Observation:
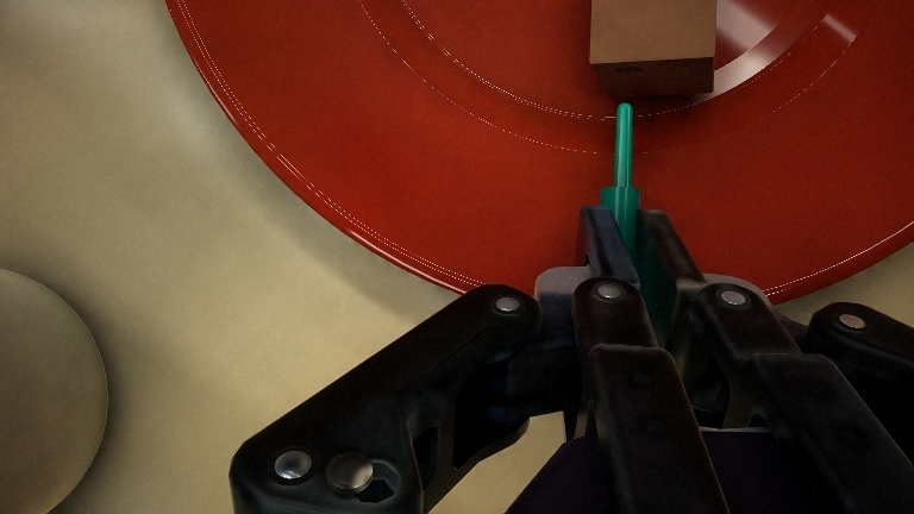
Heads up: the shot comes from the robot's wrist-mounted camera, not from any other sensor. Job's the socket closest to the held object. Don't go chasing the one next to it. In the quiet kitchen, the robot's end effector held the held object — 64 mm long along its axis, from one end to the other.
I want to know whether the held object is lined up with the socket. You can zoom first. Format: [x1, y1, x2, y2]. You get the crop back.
[560, 40, 750, 230]
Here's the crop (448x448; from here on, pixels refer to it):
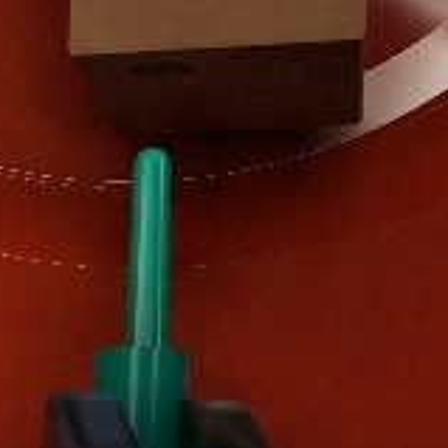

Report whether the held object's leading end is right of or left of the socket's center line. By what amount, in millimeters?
1 mm left

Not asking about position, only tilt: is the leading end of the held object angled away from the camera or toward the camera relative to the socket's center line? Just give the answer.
Away

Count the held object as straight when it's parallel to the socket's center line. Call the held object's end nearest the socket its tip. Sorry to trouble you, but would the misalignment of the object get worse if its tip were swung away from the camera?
Yes

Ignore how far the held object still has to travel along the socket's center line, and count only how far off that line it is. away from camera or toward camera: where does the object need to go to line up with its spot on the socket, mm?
away from camera, 2 mm

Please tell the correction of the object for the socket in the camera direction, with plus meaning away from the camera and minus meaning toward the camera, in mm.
+2 mm

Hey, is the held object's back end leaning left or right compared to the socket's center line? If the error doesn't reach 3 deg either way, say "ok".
ok

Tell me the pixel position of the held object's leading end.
(152, 150)

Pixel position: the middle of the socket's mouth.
(161, 69)

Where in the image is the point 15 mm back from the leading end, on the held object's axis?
(148, 290)

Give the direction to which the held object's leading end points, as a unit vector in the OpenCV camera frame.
[0.05, -0.99, 0.11]

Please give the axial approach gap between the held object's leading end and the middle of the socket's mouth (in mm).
9

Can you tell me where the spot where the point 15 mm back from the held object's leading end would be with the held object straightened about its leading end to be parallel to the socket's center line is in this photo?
(146, 293)
